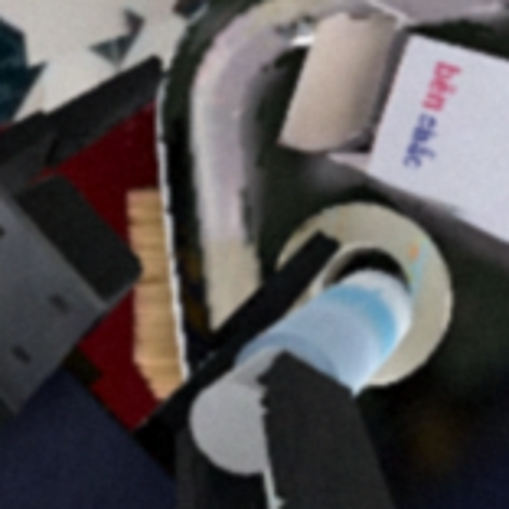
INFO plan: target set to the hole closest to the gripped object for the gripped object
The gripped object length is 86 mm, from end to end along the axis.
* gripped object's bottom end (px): (371, 309)
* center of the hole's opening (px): (359, 294)
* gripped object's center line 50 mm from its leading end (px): (308, 366)
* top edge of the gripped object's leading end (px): (369, 269)
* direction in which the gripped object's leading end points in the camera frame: [0.27, 0.00, 0.96]
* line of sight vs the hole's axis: 7°

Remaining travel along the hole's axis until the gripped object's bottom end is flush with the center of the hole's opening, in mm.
Unclear from nearly end-on: about 0 to 12 mm. A look from the side would settle it.
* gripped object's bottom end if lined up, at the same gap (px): (357, 294)
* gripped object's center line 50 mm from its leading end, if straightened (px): (342, 313)
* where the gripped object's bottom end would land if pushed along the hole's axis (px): (374, 309)

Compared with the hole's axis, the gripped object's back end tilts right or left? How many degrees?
left, 8°

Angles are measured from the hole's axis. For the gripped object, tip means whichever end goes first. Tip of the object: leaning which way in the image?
Right

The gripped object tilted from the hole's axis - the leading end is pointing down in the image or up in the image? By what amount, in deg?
up, 13°

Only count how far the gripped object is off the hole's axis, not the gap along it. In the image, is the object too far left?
No

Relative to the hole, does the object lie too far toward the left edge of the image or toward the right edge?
It lies too far toward the right edge.

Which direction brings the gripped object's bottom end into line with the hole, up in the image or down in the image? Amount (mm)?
up, 3.8 mm

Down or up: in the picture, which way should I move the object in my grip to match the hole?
up
